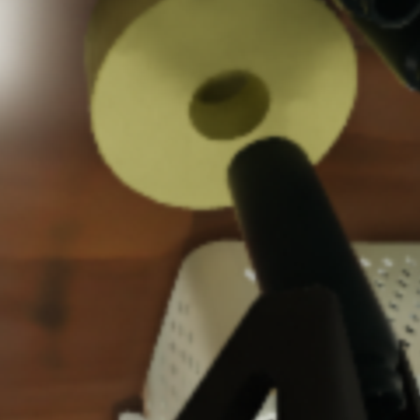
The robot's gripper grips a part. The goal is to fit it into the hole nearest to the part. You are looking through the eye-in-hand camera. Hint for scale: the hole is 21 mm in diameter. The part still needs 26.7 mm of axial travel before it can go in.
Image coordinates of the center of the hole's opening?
[230, 106]
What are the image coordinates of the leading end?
[267, 171]
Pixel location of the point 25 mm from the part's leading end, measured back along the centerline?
[297, 247]
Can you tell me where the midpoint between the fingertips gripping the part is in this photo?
[331, 316]
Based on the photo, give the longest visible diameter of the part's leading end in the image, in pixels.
86
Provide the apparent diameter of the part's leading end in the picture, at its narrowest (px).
68
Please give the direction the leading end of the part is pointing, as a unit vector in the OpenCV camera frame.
[-0.33, -0.54, 0.77]
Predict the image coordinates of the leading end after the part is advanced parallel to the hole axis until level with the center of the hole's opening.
[237, 103]
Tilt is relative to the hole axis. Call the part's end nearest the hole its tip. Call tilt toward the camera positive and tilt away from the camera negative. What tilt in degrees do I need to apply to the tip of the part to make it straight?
+6°
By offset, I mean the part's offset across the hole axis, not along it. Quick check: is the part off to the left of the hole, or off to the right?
It's off to the right.
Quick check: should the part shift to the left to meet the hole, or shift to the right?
It should shift to the left.
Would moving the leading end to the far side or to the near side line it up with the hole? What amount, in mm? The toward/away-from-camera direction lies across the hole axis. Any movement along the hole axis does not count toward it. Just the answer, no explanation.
0.2 mm to the far side
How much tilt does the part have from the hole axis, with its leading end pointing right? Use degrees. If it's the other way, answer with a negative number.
2
